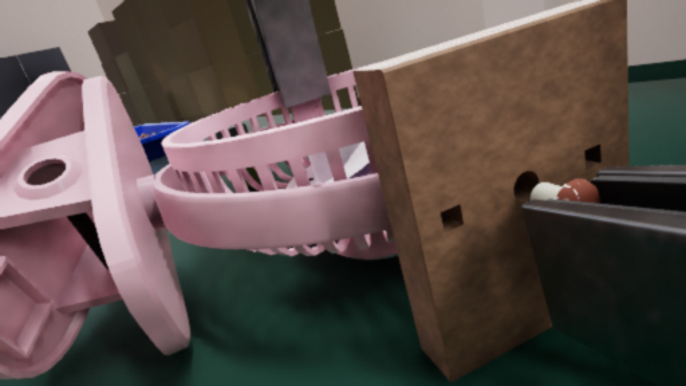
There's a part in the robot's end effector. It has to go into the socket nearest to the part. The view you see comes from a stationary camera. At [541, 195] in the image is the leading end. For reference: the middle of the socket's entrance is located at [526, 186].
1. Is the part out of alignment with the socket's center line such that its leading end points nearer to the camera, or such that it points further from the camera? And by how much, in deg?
0°

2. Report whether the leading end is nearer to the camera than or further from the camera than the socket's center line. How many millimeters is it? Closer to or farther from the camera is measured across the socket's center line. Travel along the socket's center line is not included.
further, 1 mm
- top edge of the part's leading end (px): [546, 182]
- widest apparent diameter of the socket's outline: 32 px
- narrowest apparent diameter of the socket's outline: 23 px
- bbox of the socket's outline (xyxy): [513, 170, 538, 201]
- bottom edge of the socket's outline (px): [520, 201]
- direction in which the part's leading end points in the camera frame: [-0.35, -0.25, 0.90]
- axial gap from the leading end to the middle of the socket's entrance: 4 mm
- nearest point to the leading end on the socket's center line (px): [539, 190]
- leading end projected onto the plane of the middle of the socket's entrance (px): [527, 191]
